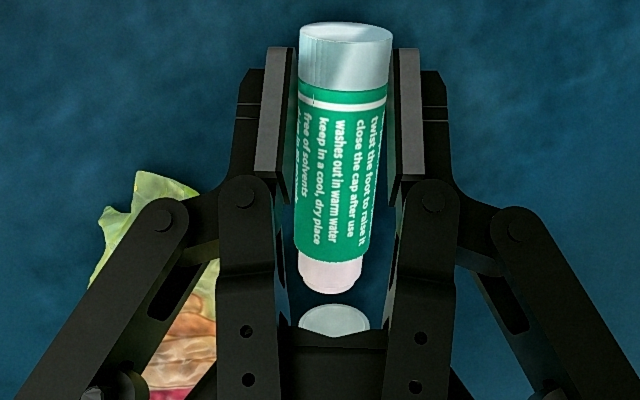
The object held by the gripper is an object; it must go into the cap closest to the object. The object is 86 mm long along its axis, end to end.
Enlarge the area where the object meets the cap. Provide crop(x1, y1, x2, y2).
crop(160, 30, 500, 370)
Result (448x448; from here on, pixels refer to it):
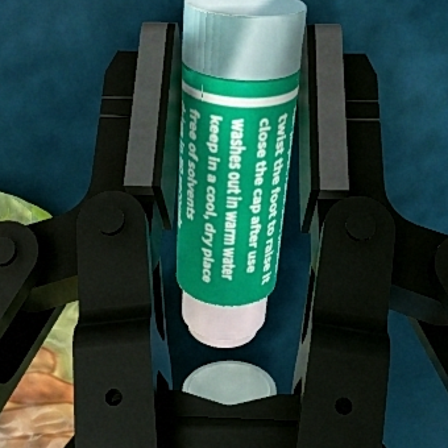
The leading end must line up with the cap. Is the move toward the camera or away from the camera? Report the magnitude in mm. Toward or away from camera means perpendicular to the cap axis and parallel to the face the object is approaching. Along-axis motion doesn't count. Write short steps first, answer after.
Leading end at (222, 325), cap at (229, 388)
Gap along the axis ≈ 19.2 mm
Pushed straight in, it lands at (223, 382)
Its miss has a component of 5.3 px away from the camera
Scale that way ≈ 2.22 px/mm
Offset = 5.3 / 2.22 = 2.4 mm
=> Toward, 2.4 mm
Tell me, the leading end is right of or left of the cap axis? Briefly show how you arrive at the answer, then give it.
Leading end at (222, 325), cap at (229, 388)
Gap along the axis ≈ 19.2 mm
Pushed straight in, it lands at (223, 382)
Its miss has a component of 5.1 px left
Scale that way ≈ 3.53 px/mm
Offset = 5.1 / 3.53 = 1.4 mm
=> Left
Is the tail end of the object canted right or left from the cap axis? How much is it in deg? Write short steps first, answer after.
Leading end at (222, 325)
50 mm back along its center line: (234, 158)
If it were straight, that would be at (218, 150)
The difference has a component of 15.2 px right
At about 4.18 px/mm, that's 15.2 / 4.18 = 3.6 mm
Its tail end leans asin(3.6 / 50) = 4° that way, so its leading end points left
=> Right, 4°
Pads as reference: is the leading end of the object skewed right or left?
Left
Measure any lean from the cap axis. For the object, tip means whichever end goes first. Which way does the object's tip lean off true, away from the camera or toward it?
Away
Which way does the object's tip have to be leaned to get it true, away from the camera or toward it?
Toward
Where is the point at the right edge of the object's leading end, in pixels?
(257, 326)
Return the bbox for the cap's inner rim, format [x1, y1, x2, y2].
[188, 364, 269, 414]
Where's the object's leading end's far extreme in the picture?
(222, 304)
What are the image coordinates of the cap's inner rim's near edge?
(229, 415)
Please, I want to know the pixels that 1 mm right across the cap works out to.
3.6
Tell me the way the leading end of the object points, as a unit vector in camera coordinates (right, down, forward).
[-0.05, 0.86, 0.50]
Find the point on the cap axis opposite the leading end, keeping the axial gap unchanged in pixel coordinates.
(228, 330)
